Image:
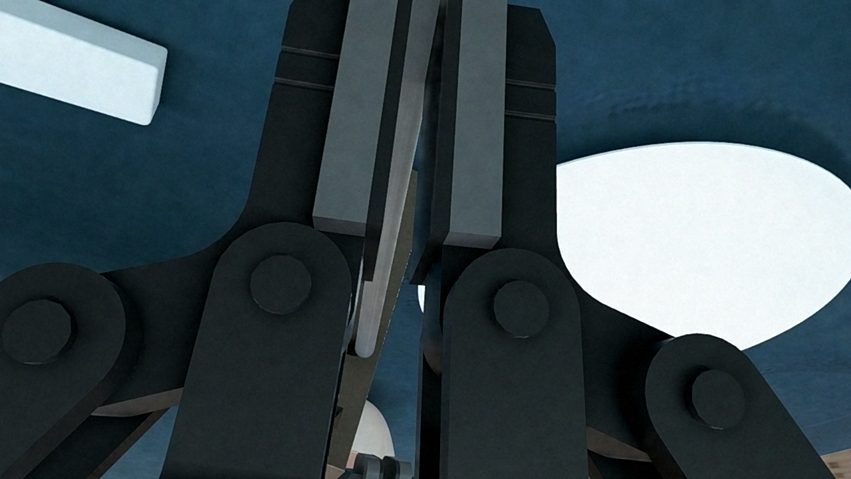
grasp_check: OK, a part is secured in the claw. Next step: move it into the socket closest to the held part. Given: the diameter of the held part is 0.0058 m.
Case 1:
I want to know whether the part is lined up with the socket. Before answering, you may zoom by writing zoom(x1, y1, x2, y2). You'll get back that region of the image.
zoom(330, 280, 470, 420)
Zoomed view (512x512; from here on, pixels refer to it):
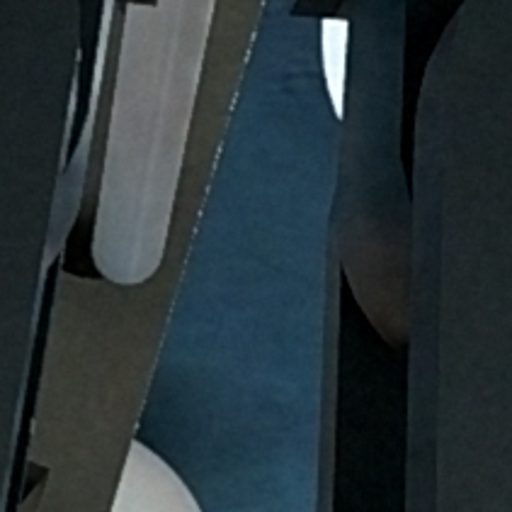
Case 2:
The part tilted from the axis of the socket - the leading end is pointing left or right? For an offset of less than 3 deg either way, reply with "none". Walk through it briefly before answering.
Leading end at (126, 254)
30 mm back along its center line: (153, 101)
If it were straight, that would be at (248, 89)
The difference has a component of 91.4 px left
At about 13.12 px/mm, that's 91.4 / 13.12 = 7.0 mm
Its back end leans asin(7.0 / 30) = 13° that way, so its leading end points right
Answer: right
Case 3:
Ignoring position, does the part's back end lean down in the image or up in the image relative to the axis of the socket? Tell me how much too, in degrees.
down, 4 deg
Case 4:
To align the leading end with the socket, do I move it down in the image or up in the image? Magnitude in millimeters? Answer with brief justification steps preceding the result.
Leading end at (126, 254), socket at (88, 227)
Gap along the axis ≈ 8.0 mm
Pushed straight in, it lands at (99, 291)
Its miss has a component of 61.6 px down in the image
Scale that way ≈ 10.5 px/mm
Offset = 61.6 / 10.5 = 5.9 mm
Answer: up, 5.9 mm
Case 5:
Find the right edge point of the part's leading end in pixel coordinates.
(161, 257)
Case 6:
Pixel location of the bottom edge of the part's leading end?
(124, 287)
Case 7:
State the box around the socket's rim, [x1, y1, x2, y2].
[35, 176, 141, 279]
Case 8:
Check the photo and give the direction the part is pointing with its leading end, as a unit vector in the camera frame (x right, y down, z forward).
[-0.15, 0.53, 0.83]
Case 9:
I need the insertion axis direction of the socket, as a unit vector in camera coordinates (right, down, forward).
[-0.38, 0.55, 0.75]
